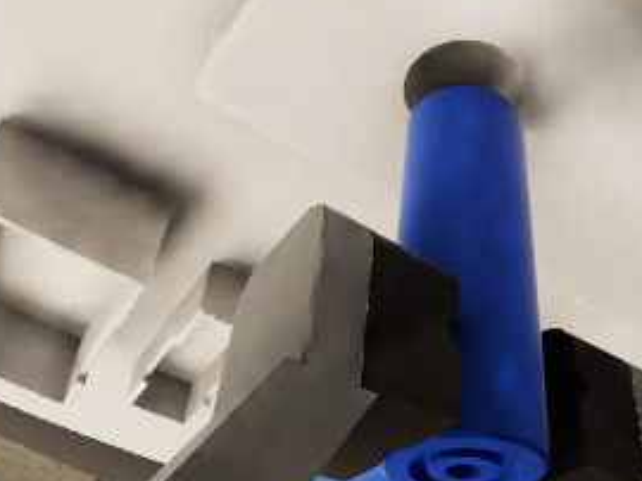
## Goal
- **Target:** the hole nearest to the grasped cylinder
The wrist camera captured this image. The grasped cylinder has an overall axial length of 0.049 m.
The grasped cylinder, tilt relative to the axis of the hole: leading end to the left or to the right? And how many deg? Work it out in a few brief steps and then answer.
Leading end at x=465, y=130
30 mm back along its center line: x=464, y=307
If it were straight, that would be at x=473, y=307
The difference has a component of 8.9 px to the left
At about 9.2 px/mm, that's 8.9 / 9.2 = 1.0 mm
Its back end leans asin(1.0 / 30) = 2° that way, so its leading end points to the right
Answer: right, 2°
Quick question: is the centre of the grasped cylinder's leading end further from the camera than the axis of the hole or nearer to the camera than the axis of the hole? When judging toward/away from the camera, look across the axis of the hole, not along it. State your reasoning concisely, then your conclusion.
Leading end at x=465, y=130, hole at x=464, y=91
Gap along the axis ≈ 4.3 mm
Pushed straight in, it lands at x=464, y=111
Its miss has a component of 19.8 px further from the camera
Scale that way ≈ 5.63 px/mm
Offset = 19.8 / 5.63 = 3.5 mm
Answer: further
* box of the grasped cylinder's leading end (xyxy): [407, 83, 523, 173]
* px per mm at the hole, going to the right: 7.2
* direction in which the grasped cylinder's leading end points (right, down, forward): [0.01, -0.74, 0.67]
